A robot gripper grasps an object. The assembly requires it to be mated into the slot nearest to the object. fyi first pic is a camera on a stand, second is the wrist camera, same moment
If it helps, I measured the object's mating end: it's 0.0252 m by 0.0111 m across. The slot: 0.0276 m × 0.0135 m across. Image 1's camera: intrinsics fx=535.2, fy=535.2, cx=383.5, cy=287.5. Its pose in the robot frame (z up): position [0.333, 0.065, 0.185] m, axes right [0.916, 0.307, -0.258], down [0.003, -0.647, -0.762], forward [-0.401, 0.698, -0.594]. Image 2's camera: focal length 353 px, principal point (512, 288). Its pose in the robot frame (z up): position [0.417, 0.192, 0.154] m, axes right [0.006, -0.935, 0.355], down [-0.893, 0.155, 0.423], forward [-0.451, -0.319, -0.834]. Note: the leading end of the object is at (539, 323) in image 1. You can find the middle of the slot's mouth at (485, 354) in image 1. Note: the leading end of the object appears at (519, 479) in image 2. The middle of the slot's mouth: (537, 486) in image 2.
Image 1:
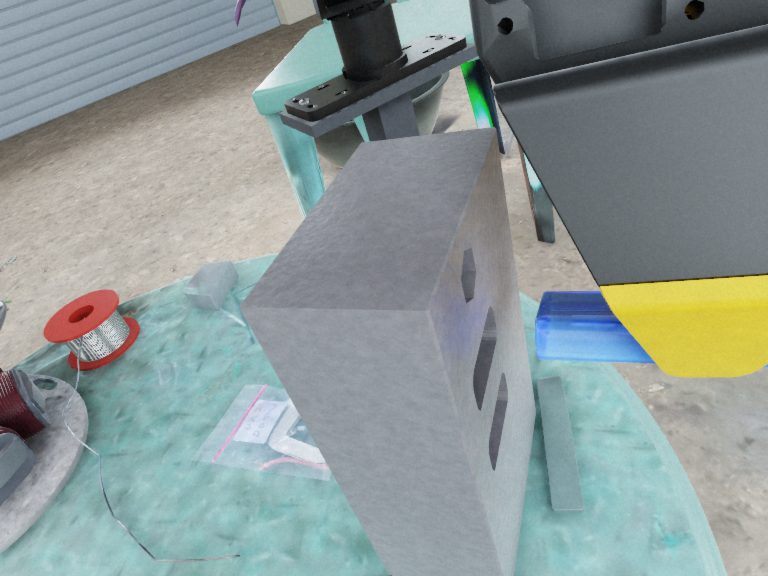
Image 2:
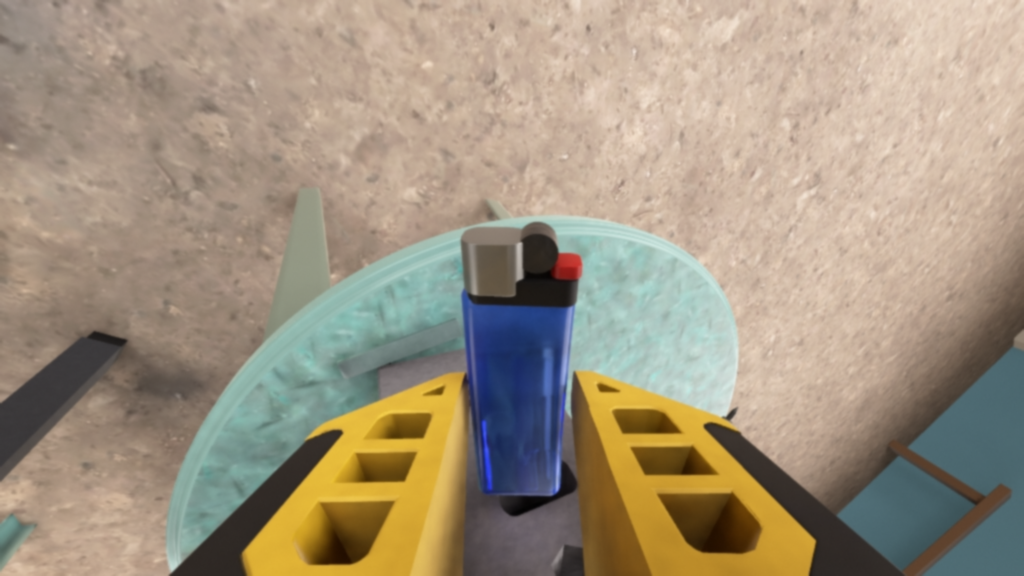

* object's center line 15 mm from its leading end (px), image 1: (604, 323)
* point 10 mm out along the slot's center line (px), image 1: (526, 357)
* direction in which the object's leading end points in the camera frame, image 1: [-0.92, 0.03, 0.40]
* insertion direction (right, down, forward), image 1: [-0.92, 0.00, 0.40]
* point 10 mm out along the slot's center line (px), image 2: (538, 467)
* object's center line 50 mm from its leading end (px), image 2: (520, 350)
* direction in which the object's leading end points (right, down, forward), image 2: [0.00, 0.88, 0.47]
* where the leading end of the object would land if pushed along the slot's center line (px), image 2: (518, 504)
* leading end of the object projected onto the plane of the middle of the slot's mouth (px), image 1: (489, 322)
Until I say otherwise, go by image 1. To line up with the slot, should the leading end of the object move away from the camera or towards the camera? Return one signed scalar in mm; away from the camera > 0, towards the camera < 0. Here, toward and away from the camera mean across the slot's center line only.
-3.2
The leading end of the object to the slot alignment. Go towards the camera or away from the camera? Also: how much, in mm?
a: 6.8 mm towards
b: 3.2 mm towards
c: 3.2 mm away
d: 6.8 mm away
b
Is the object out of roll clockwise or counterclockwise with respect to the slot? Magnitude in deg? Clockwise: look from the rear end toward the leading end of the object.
clockwise, 24.6°
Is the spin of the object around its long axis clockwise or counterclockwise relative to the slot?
clockwise
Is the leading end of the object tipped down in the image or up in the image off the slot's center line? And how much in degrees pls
down, 1.6°
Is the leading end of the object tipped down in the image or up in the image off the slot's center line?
down
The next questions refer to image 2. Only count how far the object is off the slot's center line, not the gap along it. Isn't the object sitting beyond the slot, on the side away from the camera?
No
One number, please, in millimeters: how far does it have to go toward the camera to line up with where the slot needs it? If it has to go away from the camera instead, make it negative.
-6.7 mm
